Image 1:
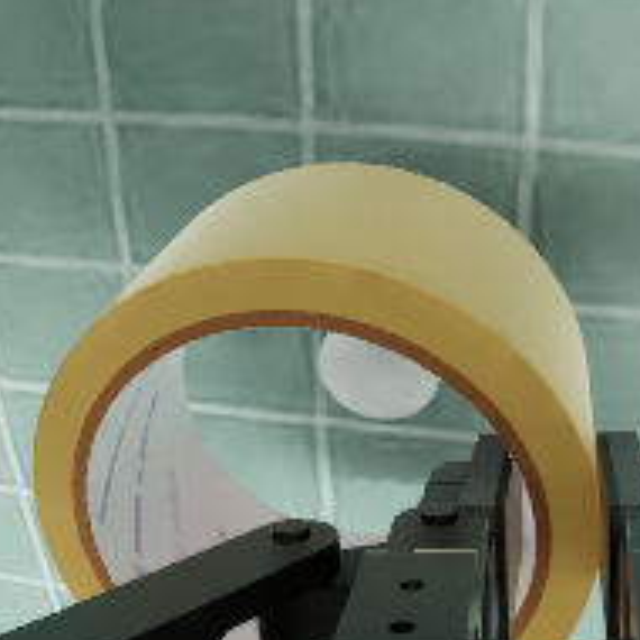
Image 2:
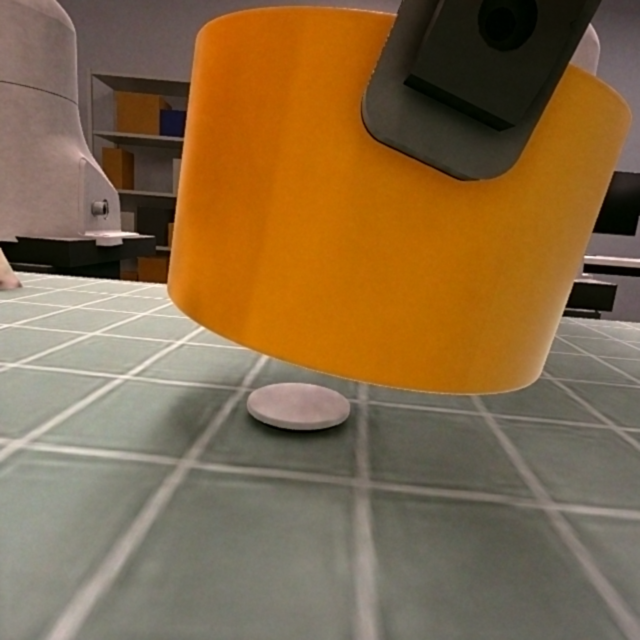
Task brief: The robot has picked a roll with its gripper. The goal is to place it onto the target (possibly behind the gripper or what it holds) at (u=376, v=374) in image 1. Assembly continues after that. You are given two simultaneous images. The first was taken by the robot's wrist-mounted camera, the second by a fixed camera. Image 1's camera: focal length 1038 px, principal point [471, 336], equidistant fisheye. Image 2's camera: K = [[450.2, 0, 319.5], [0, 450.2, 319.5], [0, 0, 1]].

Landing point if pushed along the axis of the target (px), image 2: [344, 399]
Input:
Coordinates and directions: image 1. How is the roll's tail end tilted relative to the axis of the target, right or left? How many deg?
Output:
Right, 0.7°
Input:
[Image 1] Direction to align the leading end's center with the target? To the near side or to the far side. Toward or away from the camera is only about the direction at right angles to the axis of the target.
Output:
Far side
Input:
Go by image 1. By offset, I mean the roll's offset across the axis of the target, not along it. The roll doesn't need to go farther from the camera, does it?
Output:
Yes, it does.
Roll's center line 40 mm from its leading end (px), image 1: [318, 492]
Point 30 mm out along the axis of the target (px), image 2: [306, 288]
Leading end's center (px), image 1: [355, 387]
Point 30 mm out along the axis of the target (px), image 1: [348, 453]
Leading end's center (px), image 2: [351, 314]
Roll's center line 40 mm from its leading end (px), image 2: [387, 159]
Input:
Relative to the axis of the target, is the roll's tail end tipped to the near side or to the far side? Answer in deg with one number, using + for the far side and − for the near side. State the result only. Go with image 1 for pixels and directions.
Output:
-8.1
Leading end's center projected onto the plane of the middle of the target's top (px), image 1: [377, 327]
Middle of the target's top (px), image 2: [299, 393]
